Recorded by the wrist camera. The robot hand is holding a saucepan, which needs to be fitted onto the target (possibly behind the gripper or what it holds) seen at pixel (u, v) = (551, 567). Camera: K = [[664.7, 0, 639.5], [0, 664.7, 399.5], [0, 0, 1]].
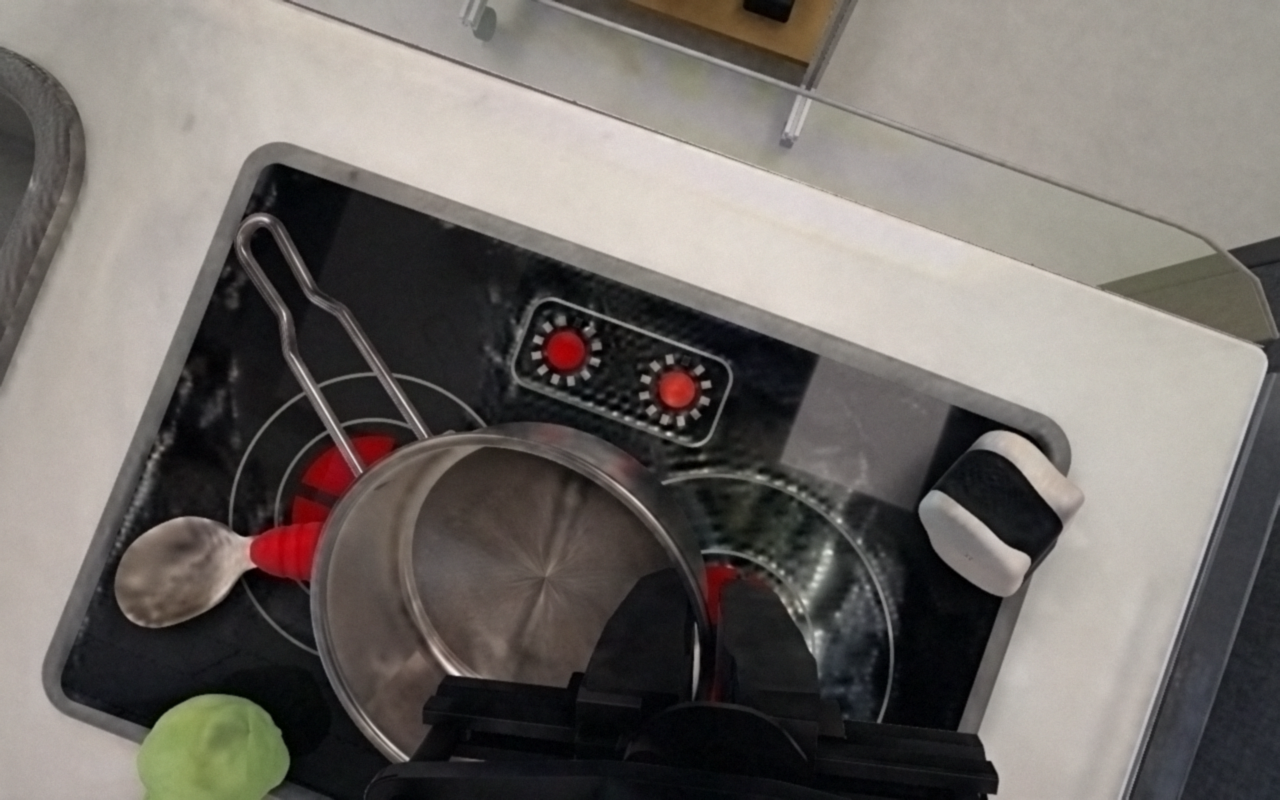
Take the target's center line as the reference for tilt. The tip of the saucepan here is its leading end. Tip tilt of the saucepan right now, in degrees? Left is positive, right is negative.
-10°
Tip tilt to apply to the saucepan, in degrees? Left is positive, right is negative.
+10°
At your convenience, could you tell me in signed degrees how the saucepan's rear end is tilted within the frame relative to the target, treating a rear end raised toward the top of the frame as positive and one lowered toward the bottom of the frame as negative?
-16°
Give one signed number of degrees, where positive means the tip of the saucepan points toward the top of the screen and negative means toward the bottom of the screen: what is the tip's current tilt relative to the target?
16
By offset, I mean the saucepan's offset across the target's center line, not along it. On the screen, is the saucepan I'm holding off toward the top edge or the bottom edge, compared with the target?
top
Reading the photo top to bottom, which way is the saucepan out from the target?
Toward the top
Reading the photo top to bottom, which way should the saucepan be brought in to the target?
Toward the bottom
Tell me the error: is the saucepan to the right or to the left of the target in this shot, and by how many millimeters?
To the right, 2.3 millimeters
